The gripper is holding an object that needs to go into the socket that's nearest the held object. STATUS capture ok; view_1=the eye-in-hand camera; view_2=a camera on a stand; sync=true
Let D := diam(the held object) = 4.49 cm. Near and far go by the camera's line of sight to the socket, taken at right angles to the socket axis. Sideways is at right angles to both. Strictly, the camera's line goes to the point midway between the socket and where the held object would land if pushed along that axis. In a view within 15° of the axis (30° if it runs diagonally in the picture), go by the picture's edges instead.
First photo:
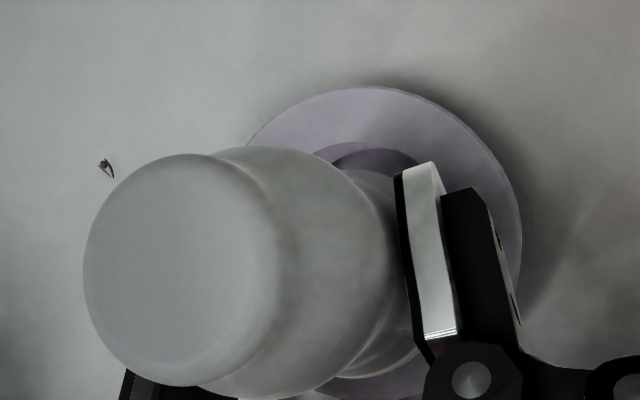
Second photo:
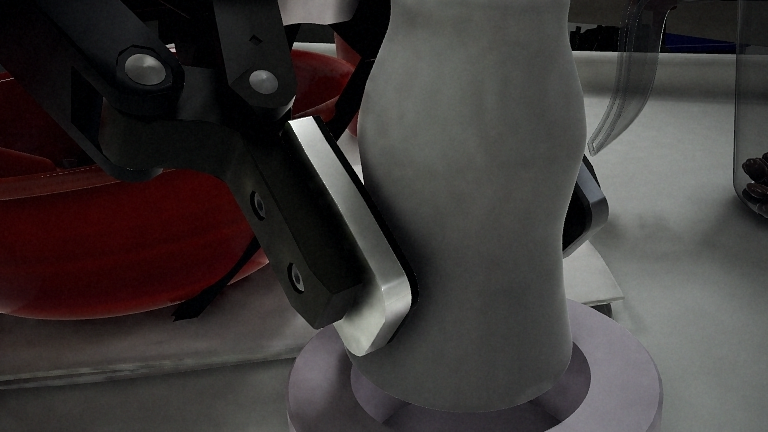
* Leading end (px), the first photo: (349, 271)
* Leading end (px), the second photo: (456, 334)
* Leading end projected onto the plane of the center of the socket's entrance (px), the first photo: (354, 269)
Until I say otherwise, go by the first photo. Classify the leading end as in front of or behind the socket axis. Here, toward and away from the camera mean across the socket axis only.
Behind
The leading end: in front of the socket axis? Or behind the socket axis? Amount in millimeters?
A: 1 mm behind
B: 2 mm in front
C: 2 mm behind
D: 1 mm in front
C
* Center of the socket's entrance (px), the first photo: (355, 243)
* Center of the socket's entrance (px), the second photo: (468, 367)
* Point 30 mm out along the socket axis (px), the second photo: (463, 225)
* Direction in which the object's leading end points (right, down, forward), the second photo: [-0.01, 0.88, 0.47]
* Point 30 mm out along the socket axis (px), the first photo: (312, 256)
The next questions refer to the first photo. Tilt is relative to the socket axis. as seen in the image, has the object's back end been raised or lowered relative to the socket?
it's been raised.
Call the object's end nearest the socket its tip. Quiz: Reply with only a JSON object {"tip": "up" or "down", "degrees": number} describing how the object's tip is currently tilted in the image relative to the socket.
{"tip": "down", "degrees": 7}
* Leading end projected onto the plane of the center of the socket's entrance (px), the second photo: (456, 352)
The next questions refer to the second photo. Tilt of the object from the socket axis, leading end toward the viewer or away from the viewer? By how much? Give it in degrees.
5° away
